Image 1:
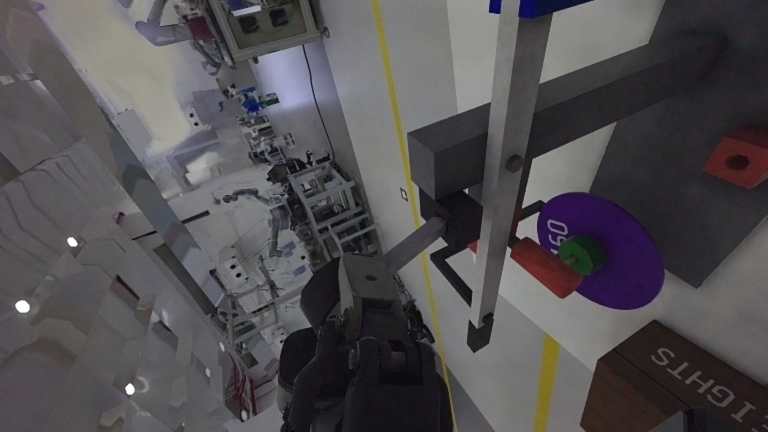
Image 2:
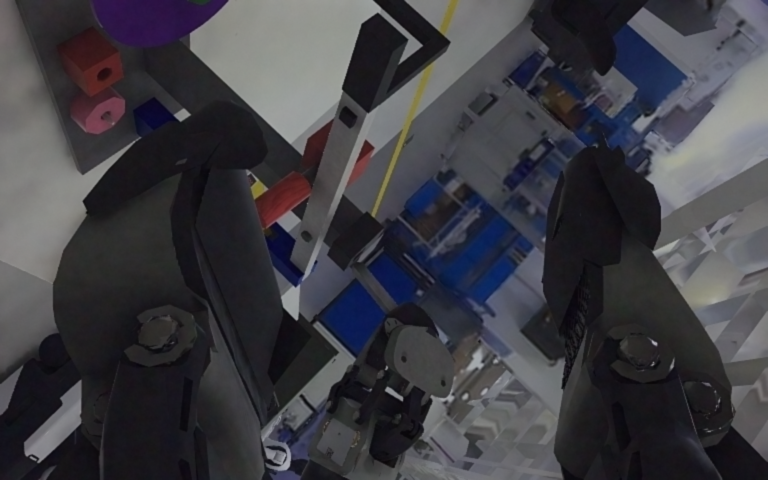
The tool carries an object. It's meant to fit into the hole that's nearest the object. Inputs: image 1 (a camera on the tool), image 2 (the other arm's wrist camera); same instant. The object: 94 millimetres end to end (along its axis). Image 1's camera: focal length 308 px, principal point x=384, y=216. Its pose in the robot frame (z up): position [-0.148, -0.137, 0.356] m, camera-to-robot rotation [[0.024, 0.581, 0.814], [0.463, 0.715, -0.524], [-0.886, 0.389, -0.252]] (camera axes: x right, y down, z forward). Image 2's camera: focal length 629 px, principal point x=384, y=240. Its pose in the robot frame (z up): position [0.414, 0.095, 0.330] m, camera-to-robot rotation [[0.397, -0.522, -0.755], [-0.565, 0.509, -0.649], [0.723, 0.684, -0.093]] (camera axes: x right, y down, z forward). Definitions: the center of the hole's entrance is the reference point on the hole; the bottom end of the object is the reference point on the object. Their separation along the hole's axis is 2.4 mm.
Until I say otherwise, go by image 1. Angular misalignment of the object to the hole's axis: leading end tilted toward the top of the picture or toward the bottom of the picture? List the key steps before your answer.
Leading end at x=443, y=221
50 mm back along its center line: x=378, y=272
If it were straight, that would be at x=369, y=256
The difference has a component of 18.4 px toward the bottom of the picture
At about 1.8 px/mm, that's 18.4 / 1.8 = 10.2 mm
Its rear end leans asin(10.2 / 50) = 12° that way, so its leading end points toward the top of the picture
=> Up

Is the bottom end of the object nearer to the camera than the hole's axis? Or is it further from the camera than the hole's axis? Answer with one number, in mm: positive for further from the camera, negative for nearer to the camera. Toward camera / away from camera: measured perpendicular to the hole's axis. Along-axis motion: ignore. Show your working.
Image 1: leading end at x=443, y=221, hole at x=441, y=223
Image 2: leading end at x=354, y=264, hole at x=358, y=254
Let g be the gap along the axis, d the offset away from image 1's camera, and s the offset downward in image 1
s ≈ -0.6 mm
In image 1 it looks -1.5 mm out along the axis: 0.92 g + 0.4 d = -1.5
In image 2 it looks 8.2 mm across the axis (down is positive): -0.91 d + 0.42 s = 8.2
Solving: g = 2.4 mm, d = -9.3 mm
=> -9.3

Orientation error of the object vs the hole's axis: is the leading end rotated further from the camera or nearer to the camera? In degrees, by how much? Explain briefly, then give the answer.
If it were straight, the object would be seen about 66° from end-on
It's seen about 65° from end-on
Its rear end leans 66 - 65 = 1° nearer to the camera, so its leading end points further from the camera
=> 1 degree further
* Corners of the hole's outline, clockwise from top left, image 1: x=436, y=210, x=447, y=222, x=447, y=236, x=436, y=224
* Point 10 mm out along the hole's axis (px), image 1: x=428, y=229
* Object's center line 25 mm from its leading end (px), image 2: x=373, y=287
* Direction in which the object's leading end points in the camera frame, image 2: [-0.62, -0.73, 0.27]
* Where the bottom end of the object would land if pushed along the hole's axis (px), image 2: x=352, y=262
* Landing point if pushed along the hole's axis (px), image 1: x=447, y=219

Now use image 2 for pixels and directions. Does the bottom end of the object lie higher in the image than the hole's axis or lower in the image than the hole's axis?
Lower

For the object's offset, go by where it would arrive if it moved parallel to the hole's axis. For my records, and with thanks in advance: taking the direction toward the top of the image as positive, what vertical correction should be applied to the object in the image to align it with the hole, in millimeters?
+8.2 mm
